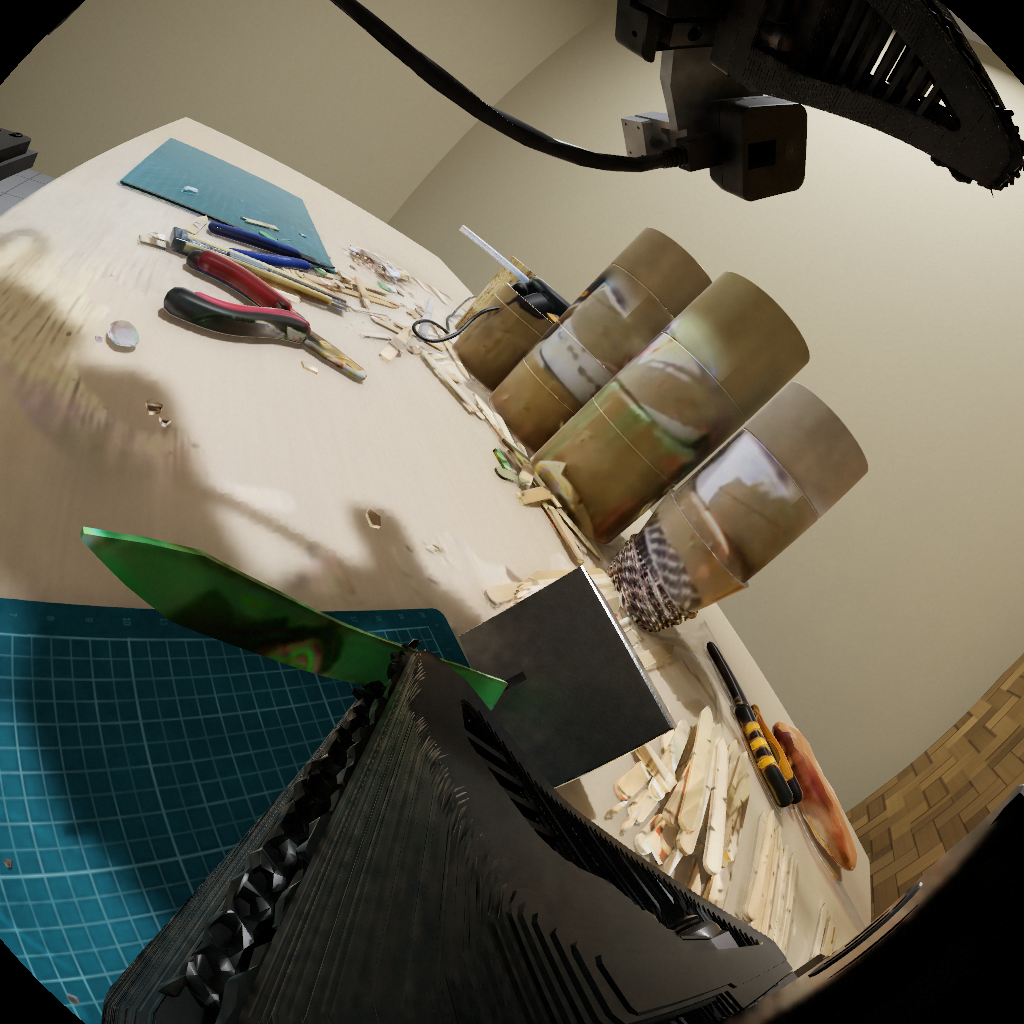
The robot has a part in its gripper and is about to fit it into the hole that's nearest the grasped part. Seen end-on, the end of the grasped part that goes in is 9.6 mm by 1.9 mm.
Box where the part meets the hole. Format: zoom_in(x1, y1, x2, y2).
zoom_in(440, 650, 540, 750)
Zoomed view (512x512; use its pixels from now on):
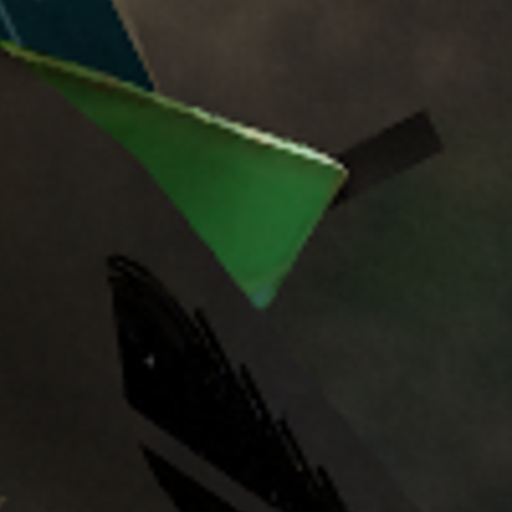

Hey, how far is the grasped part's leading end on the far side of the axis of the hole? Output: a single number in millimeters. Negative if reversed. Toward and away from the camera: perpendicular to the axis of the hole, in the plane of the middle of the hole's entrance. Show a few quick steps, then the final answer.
Leading end at (297, 232), hole at (358, 169)
Gap along the axis ≈ 3.1 mm
Pushed straight in, it lands at (318, 237)
Its miss has a component of 22.5 px to the far side
Scale that way ≈ 16.09 px/mm
Offset = 22.5 / 16.09 = 1.4 mm
Final answer: 1.4

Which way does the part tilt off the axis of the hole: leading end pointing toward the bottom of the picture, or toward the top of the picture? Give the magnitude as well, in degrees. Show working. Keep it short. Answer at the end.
Leading end at (297, 232)
10 mm back along its center line: (224, 214)
If it were straight, that would be at (222, 217)
The difference has a component of 3.6 px toward the top of the picture
At about 18.61 px/mm, that's 3.6 / 18.61 = 0.2 mm
Its back end leans asin(0.2 / 10) = 1° that way, so its leading end points toward the bottom of the picture
Final answer: down, 1°

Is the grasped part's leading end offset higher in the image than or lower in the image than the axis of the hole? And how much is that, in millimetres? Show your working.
Leading end at (297, 232), hole at (358, 169)
Gap along the axis ≈ 3.1 mm
Pushed straight in, it lands at (318, 237)
Its miss has a component of 75.1 px toward the bottom of the picture
Scale that way ≈ 17.05 px/mm
Offset = 75.1 / 17.05 = 4.4 mm
Final answer: lower, 4.4 mm

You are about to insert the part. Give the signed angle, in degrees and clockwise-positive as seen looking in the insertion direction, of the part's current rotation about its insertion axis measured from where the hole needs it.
-33°

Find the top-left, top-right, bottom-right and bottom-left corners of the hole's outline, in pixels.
(272, 187), (426, 108), (445, 149), (290, 228)

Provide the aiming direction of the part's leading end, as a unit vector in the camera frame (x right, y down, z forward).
[0.35, 0.45, 0.82]

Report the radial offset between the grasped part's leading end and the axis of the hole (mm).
4.6 mm
